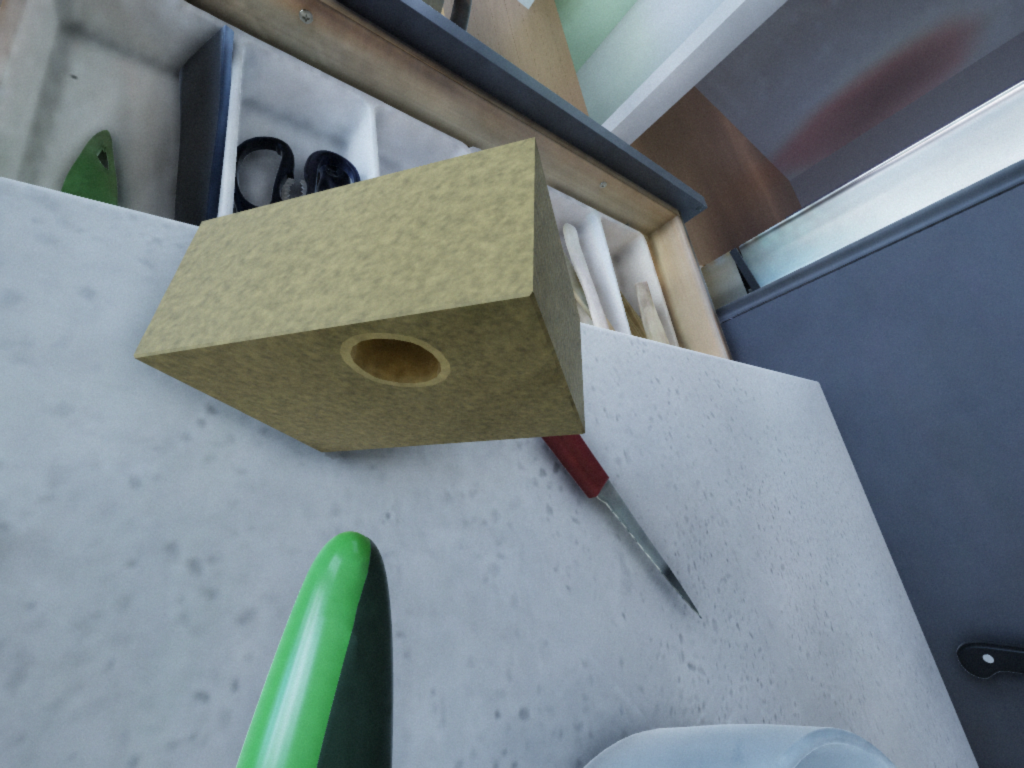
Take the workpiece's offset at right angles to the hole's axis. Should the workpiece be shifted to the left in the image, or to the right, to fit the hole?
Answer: It should be shifted to the right.
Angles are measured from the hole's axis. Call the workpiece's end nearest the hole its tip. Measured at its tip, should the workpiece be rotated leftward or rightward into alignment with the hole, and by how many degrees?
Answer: Rightward, 2°
